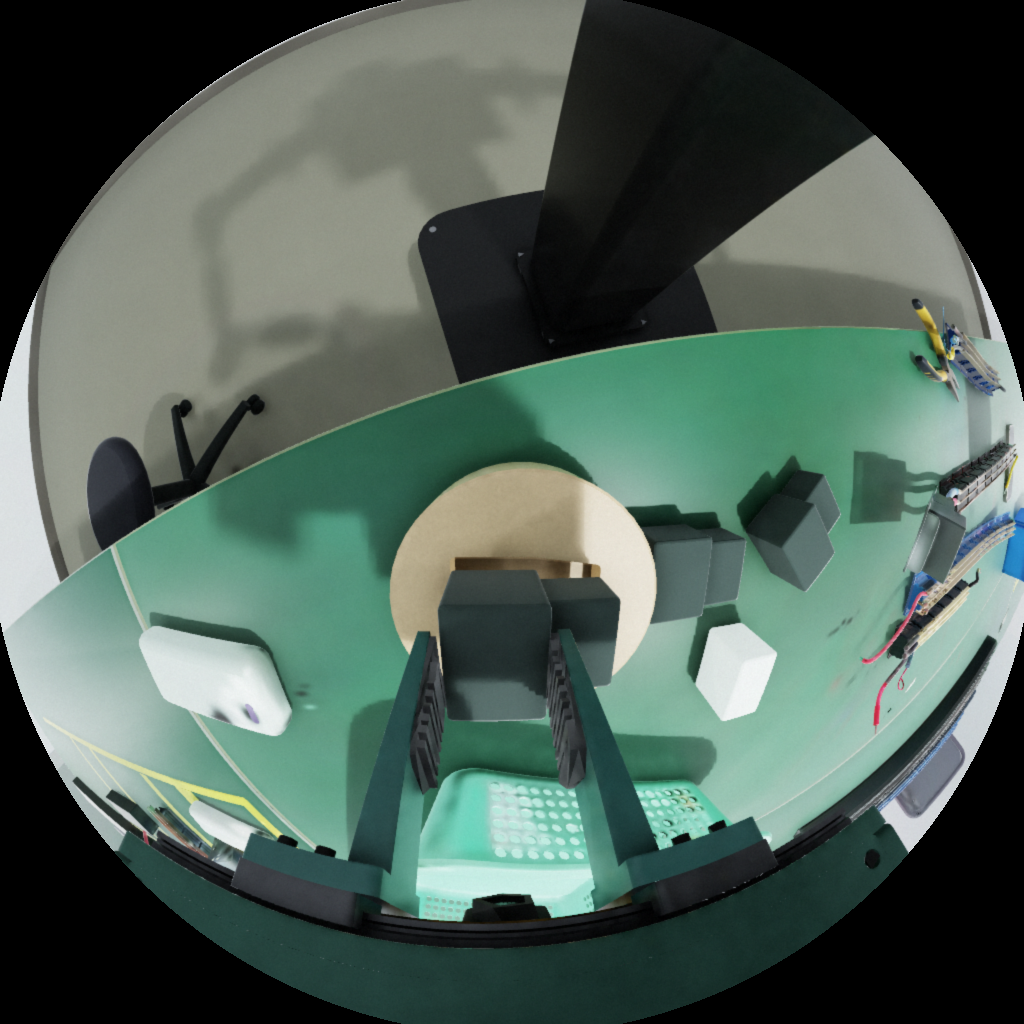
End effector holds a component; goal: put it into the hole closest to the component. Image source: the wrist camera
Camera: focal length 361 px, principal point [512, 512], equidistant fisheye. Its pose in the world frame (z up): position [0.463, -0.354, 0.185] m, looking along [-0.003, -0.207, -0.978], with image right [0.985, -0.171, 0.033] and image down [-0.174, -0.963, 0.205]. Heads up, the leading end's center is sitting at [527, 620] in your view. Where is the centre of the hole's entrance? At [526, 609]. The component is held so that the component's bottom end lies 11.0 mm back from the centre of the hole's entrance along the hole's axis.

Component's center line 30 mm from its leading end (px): [534, 656]
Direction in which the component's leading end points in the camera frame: [-0.05, -0.14, 0.99]
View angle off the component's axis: 26 degrees
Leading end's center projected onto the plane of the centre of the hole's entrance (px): [525, 608]
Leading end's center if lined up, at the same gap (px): [528, 620]

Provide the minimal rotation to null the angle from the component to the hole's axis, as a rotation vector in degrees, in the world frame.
[4, -2, 0]

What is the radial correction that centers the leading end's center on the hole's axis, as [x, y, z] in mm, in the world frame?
[0.4, -0.2, 0.0]

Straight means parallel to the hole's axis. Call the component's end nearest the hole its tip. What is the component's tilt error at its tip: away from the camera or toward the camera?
The tip is off by 4° away from the camera.

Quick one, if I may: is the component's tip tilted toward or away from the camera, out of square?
Away

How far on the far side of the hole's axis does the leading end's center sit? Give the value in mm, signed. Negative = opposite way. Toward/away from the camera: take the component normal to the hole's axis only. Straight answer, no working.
-0.2
